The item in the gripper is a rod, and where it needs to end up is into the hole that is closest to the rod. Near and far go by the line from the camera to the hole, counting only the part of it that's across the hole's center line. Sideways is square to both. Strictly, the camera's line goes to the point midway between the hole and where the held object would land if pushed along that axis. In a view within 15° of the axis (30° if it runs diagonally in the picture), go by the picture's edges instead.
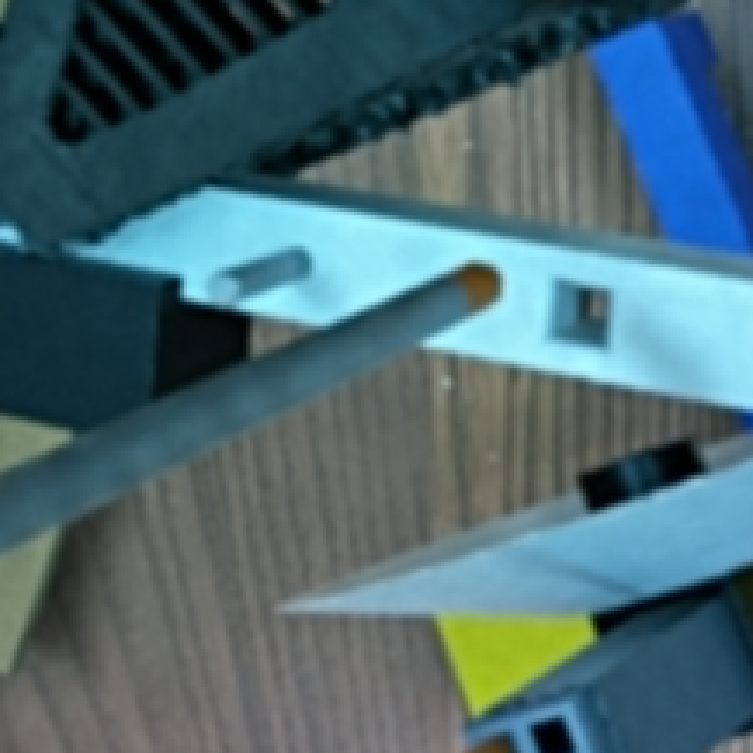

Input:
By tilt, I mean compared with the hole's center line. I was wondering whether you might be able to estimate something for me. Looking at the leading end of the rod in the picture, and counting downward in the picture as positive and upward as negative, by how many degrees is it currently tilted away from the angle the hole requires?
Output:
-2°

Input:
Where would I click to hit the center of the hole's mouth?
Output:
(578, 315)

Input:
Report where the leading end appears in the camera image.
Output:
(492, 279)

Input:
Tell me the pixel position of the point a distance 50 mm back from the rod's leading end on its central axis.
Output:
(302, 369)

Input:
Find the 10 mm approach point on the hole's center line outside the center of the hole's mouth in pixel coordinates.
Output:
(548, 328)

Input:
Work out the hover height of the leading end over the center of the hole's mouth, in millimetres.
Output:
22.2 mm

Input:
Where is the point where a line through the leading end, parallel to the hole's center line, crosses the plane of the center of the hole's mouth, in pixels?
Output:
(563, 252)

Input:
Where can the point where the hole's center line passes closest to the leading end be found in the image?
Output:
(508, 346)
